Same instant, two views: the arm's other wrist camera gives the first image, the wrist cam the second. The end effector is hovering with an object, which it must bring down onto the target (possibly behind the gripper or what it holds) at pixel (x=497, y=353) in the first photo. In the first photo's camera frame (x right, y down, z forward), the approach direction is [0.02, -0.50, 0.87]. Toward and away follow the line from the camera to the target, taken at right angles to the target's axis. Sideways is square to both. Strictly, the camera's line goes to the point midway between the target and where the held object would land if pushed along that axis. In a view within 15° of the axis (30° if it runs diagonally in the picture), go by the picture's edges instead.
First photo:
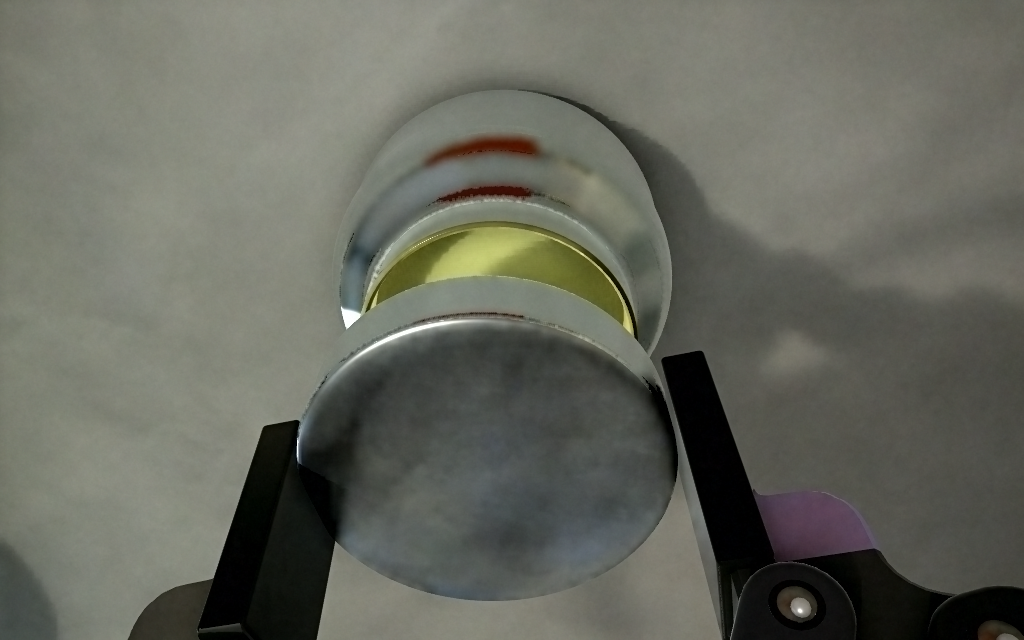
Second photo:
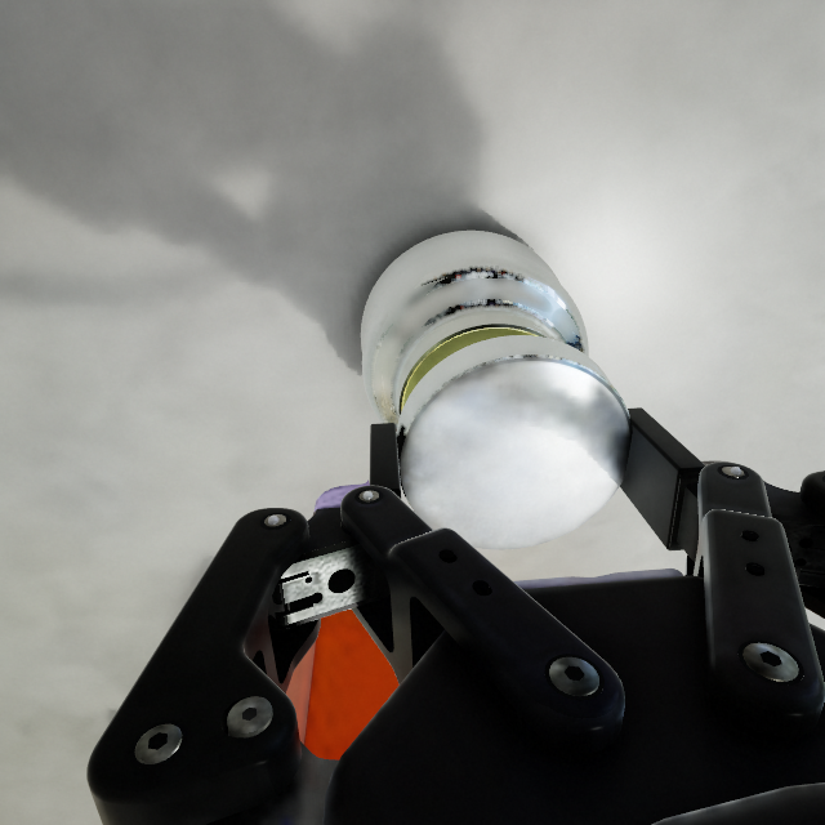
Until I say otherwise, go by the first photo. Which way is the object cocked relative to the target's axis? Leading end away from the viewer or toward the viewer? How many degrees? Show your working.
If it were straight, the object would be seen about 39° from end-on
It's seen about 40° from end-on
Its tail end leans 40 - 39 = 1° away from the viewer, so its leading end points toward the viewer
=> Toward, 1°
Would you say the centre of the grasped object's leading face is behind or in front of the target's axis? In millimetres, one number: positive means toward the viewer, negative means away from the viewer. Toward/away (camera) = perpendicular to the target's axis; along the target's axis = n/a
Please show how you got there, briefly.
The first photo: leading end at (489, 430), target at (497, 353)
The second photo: leading end at (507, 437), target at (489, 408)
Let g be the gap along the axis, d the offset away from the first photo's camera, and s the offset to the right in the first photo
s ≈ -0.5 mm
In the first photo it looks 13.9 mm out along the axis: 0.54 g + 0.84 d = 13.9
In the second photo it looks 9.5 mm out along the axis: 0.55 g - 0.69 d - 0.47 s = 9.5
Solving: g = 20.8 mm, d = 3.2 mm
=> -3.2
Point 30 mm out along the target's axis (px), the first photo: (491, 450)
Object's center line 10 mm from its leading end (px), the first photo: (487, 468)
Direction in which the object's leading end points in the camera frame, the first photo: [0.01, -0.51, 0.86]
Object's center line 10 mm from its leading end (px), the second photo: (514, 457)
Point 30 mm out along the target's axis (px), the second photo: (508, 465)
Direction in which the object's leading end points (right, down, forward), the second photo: [-0.07, -0.51, 0.86]
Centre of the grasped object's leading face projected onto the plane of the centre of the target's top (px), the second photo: (494, 400)
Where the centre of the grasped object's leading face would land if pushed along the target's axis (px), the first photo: (494, 366)
